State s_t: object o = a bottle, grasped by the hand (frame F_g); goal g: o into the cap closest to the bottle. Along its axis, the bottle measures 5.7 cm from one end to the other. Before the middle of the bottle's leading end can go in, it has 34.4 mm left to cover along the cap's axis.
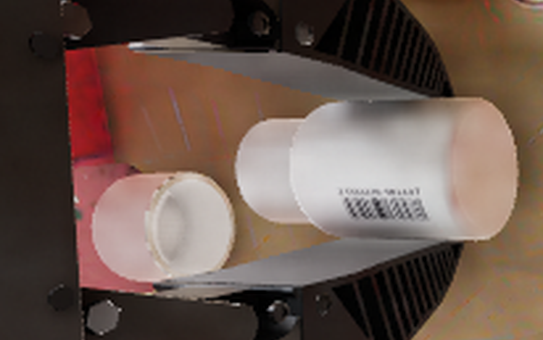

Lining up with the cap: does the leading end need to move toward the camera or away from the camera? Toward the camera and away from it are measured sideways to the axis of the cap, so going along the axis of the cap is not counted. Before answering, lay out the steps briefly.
Leading end at (281, 171), cap at (194, 227)
Gap along the axis ≈ 34.4 mm
Pushed straight in, it lands at (152, 172)
Its miss has a component of 38.6 px toward the camera
Scale that way ≈ 3.18 px/mm
Offset = 38.6 / 3.18 = 12.1 mm
Answer: Away
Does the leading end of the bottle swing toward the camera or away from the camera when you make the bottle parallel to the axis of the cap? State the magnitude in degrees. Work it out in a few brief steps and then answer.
If it were straight, the bottle would be seen about 54° from end-on
It's seen about 46° from end-on
Its rear end leans 54 - 46 = 8° toward the camera, so its leading end points away from the camera
Answer: Toward, 8°
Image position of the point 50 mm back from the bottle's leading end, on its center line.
(459, 169)
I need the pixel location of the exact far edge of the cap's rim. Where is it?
(230, 225)
